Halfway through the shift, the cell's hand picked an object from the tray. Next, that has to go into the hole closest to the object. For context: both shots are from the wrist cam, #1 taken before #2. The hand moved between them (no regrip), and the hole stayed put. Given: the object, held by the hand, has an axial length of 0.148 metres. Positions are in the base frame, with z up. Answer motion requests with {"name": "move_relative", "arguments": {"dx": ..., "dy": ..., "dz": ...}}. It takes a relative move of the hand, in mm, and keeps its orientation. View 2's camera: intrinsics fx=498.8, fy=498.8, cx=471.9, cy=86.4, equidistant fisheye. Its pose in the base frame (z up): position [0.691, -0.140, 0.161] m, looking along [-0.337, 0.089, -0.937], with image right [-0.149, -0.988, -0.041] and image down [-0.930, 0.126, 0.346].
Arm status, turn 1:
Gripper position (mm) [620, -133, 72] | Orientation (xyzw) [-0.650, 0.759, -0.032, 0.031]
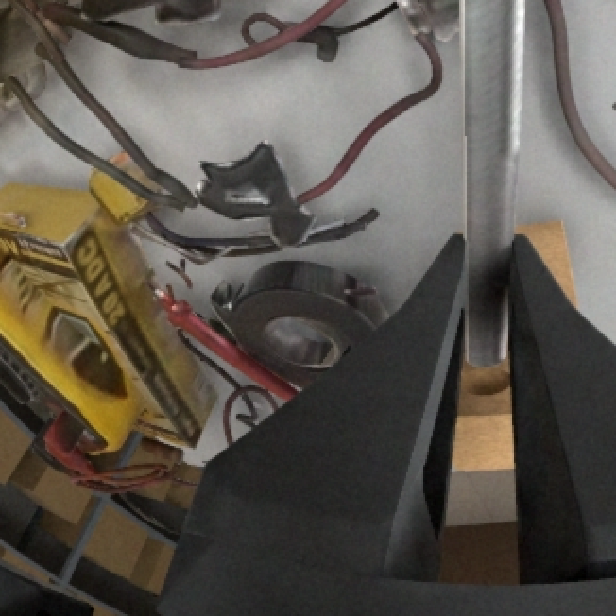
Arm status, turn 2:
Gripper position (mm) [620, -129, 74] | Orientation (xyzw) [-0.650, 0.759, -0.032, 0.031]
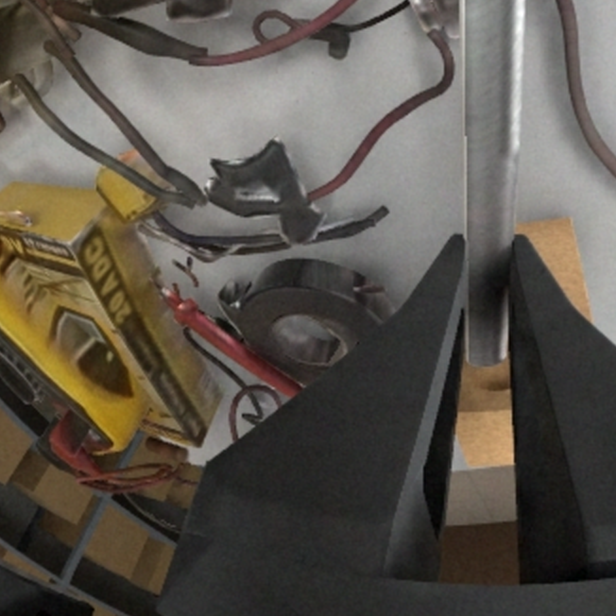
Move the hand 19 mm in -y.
{"name": "move_relative", "arguments": {"dx": 0, "dy": -19, "dz": 0}}
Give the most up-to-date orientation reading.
[-0.650, 0.759, -0.032, 0.031]
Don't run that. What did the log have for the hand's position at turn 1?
[620, -133, 72]
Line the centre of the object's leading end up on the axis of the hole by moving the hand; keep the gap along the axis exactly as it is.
{"name": "move_relative", "arguments": {"dx": 0, "dy": -3, "dz": 1}}
